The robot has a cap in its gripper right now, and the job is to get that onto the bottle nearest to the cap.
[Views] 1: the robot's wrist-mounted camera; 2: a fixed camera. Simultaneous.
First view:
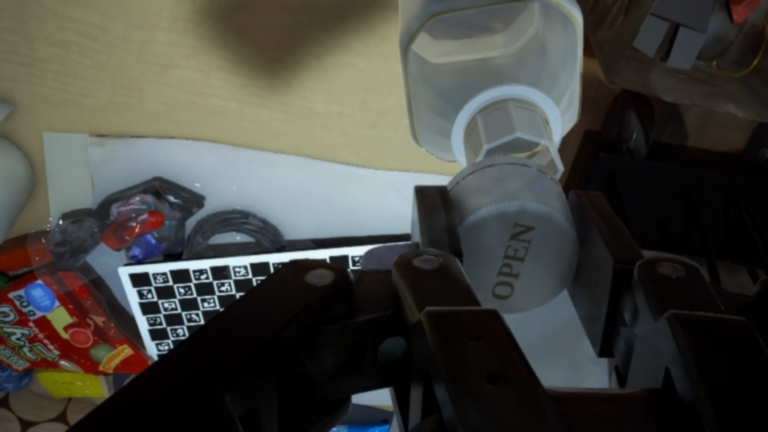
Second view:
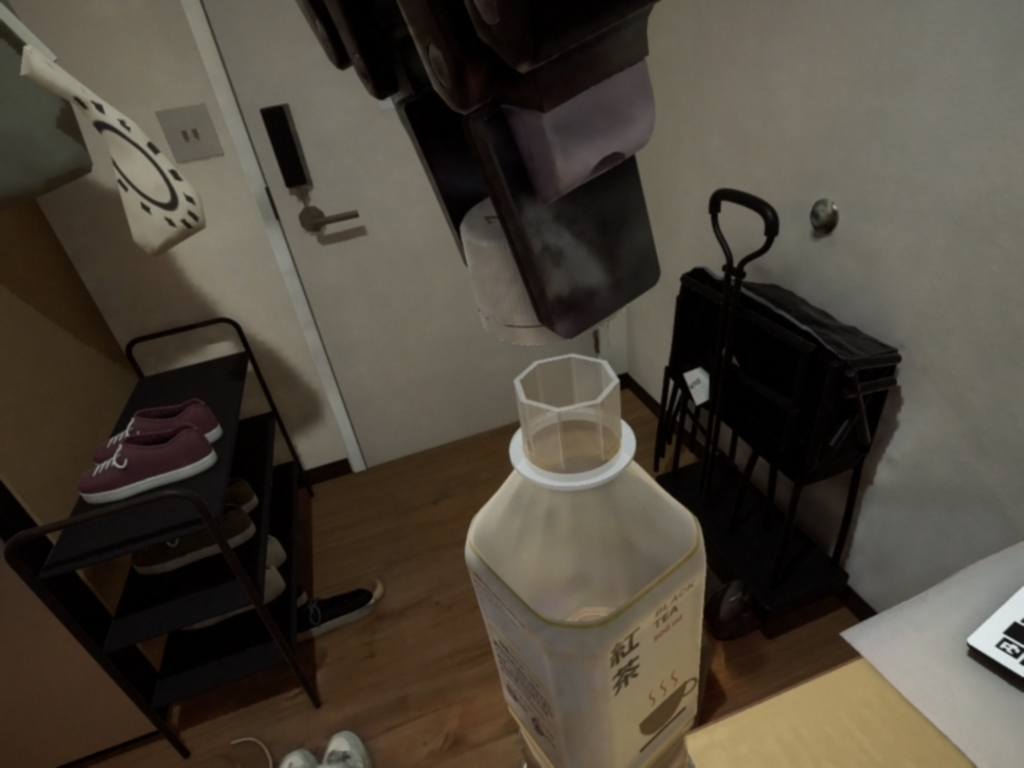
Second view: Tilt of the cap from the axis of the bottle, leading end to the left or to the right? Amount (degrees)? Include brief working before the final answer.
Leading end at (555, 302)
10 mm back along its center line: (545, 258)
If it were straight, that would be at (550, 256)
The difference has a component of 5.0 px to the left
At about 5.13 px/mm, that's 5.0 / 5.13 = 1.0 mm
Its rear end leans asin(1.0 / 10) = 6° that way, so its leading end points to the right
Answer: right, 6°
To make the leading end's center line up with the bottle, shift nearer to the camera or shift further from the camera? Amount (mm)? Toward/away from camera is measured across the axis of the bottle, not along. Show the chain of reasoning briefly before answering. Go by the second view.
The second view: leading end at (555, 302), bottle at (564, 380)
The first view: leading end at (500, 213), bottle at (516, 172)
Let g be the gap along the axis, d the offset away from the second view's camera, and s the offset to the right in the second view
s ≈ -0.3 mm
In the second view it looks 16.1 mm out along the axis: 0.85 g + 0.53 d = 16.1
In the first view it looks -6.2 mm across the axis (right is positive): 0.67 d - 0.74 s = -6.2
Solving: g = 24.9 mm, d = -9.6 mm
Answer: further, 9.6 mm
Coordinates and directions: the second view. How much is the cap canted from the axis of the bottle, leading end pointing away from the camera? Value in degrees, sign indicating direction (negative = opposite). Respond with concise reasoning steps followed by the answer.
If it were straight, the cap would be seen about 66° from end-on
It's seen about 62° from end-on
Its rear end leans 66 - 62 = 4° nearer to the camera, so its leading end points further from the camera
Answer: 4
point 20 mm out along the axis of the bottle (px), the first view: (528, 217)
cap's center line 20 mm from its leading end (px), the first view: (512, 259)
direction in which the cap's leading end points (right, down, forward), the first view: [0.01, -0.50, 0.86]
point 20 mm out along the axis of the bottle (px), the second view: (557, 305)
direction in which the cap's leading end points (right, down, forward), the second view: [0.23, 0.78, 0.57]
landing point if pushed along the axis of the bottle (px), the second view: (565, 402)
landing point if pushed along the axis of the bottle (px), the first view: (488, 157)
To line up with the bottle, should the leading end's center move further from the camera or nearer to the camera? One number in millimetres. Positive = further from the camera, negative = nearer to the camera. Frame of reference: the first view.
7.1
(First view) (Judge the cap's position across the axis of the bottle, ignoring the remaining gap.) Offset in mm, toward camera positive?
7.1 mm
